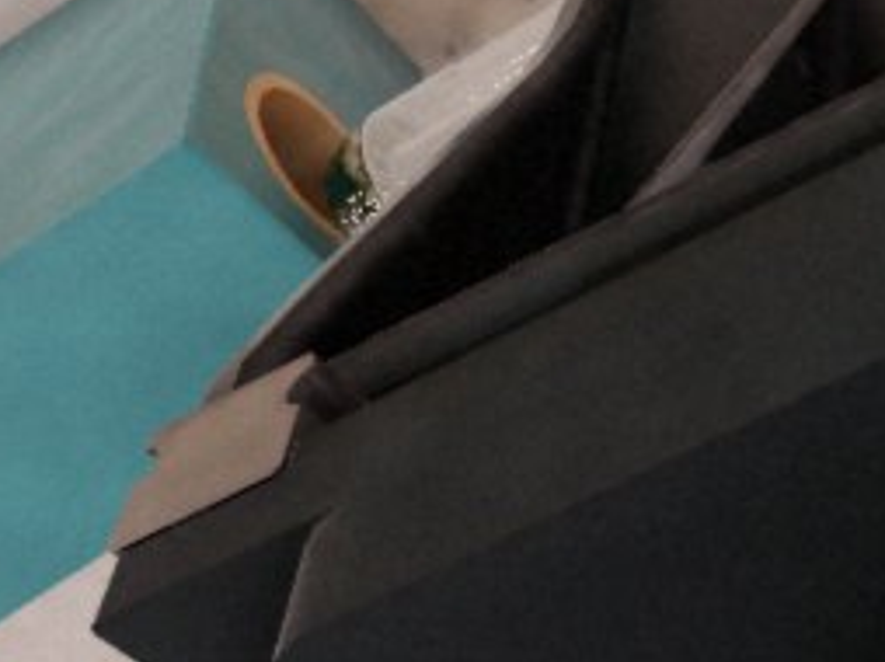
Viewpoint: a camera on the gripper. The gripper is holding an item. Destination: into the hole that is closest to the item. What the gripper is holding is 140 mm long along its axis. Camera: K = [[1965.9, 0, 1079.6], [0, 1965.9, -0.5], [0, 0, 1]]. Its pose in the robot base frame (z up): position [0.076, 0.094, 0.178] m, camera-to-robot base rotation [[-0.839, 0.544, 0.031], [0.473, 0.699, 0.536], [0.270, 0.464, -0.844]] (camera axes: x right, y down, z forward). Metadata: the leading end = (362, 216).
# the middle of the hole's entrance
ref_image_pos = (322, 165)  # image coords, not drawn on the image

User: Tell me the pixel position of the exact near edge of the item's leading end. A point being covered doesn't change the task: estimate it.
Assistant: (331, 238)
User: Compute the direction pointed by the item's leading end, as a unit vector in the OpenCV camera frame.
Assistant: [-0.85, 0.50, 0.13]
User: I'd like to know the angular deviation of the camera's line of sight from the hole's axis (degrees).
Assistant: 68 degrees
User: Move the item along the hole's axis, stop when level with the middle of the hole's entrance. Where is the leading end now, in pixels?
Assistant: (339, 231)
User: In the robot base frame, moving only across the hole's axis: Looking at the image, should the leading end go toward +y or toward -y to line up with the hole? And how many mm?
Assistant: -y, 3 mm
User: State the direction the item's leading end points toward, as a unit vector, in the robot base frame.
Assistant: [0.99, 0.02, -0.11]
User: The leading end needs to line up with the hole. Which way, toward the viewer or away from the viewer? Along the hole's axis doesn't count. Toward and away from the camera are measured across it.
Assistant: Away
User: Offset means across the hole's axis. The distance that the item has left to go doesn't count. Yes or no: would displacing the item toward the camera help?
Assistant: No
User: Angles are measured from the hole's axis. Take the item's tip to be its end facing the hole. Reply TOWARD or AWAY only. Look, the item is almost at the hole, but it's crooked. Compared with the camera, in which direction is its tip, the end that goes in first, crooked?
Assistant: AWAY
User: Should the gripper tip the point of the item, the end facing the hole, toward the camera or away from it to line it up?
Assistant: Toward the camera
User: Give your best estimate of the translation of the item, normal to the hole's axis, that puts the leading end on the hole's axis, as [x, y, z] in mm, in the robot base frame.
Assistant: [0.0, -2.8, -7.3]
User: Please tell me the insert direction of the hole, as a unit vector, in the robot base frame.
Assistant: [1.00, 0.00, 0.00]
